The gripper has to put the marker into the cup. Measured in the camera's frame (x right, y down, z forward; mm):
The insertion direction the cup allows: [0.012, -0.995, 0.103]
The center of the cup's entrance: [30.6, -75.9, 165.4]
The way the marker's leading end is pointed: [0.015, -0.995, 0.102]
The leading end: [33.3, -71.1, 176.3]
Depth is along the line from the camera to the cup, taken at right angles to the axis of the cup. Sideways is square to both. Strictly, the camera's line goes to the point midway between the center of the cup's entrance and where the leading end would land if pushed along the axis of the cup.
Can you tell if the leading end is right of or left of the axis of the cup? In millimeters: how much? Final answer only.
0.6 mm right
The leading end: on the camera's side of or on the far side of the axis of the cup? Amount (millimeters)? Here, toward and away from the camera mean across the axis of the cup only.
11.6 mm to the far side
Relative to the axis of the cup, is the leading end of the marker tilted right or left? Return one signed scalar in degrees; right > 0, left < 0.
0.2
